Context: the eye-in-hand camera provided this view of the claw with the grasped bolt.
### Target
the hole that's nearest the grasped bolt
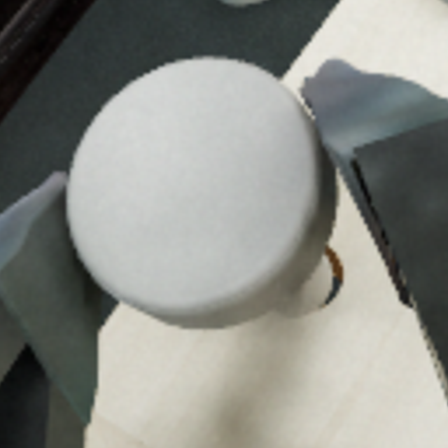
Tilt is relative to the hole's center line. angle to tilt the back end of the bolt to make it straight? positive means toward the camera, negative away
-10°
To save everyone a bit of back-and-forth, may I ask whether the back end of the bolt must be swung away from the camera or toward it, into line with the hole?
Away
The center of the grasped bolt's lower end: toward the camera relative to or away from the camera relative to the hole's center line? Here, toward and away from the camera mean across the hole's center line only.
Toward
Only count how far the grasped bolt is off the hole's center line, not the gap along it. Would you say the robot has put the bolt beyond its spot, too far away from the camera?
No
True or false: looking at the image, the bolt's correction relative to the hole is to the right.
True
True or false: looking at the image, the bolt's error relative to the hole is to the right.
False
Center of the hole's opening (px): [303, 275]
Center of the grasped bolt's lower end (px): [294, 280]
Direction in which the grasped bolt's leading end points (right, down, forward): [0.29, 0.32, 0.90]
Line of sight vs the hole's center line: 27 degrees
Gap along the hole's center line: 10.6 mm
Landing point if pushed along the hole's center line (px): [300, 303]
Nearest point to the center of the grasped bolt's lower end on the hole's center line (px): [296, 250]
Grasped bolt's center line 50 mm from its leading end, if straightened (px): [249, 113]
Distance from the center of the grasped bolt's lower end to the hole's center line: 6.0 mm
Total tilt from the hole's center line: 14 degrees
